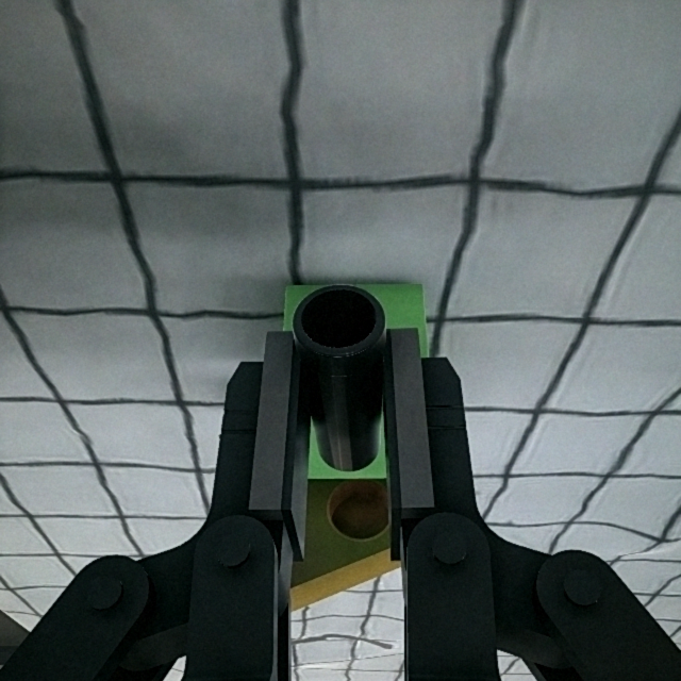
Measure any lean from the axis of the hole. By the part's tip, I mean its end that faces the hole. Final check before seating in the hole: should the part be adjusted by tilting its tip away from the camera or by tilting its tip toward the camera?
It should be adjusted by tilting its tip 2° away from the camera.

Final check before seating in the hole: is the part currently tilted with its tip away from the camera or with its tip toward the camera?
It is tilted with its tip 2° toward the camera.

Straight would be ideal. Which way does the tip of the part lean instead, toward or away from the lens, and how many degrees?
Toward the lens, 2°

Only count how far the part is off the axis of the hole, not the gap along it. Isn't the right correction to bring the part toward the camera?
No

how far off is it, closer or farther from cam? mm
closer, 4.3 mm

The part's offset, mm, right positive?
-1.9 mm
